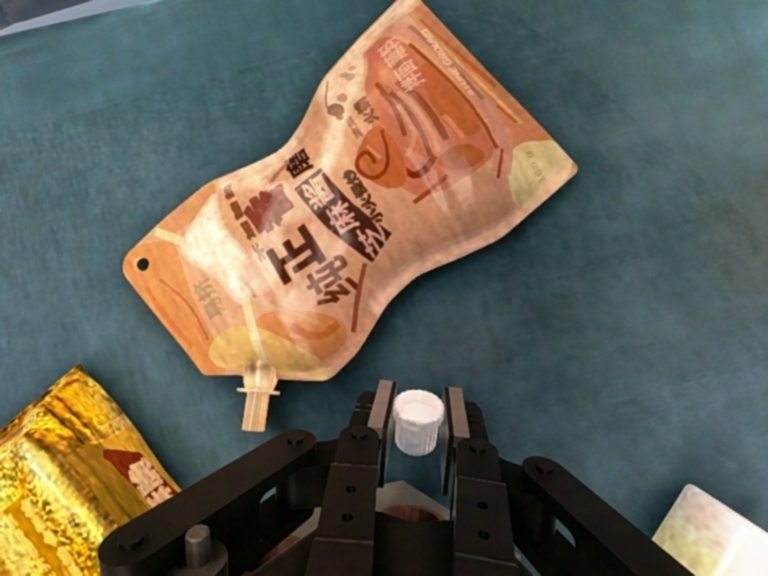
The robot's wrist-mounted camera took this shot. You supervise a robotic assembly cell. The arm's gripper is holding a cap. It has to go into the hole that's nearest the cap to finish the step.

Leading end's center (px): (415, 441)
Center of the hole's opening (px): (412, 519)
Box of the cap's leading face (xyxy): [394, 427, 435, 456]
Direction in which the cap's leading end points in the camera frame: [-0.04, 0.90, 0.43]
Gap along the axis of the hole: 28.2 mm
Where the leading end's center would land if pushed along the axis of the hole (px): (410, 515)

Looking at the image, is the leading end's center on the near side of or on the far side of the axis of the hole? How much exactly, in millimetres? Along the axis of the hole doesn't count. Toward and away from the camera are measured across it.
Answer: 3.2 mm to the far side

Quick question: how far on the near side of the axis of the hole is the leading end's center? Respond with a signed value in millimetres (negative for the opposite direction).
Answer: -3.2

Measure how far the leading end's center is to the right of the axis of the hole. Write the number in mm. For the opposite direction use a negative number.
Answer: -0.6

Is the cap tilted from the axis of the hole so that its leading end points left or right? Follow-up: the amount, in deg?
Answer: 1° left

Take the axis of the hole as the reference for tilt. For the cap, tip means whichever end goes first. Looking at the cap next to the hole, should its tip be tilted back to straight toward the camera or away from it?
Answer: Its tip should be tilted back toward the camera.

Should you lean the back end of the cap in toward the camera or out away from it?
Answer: away
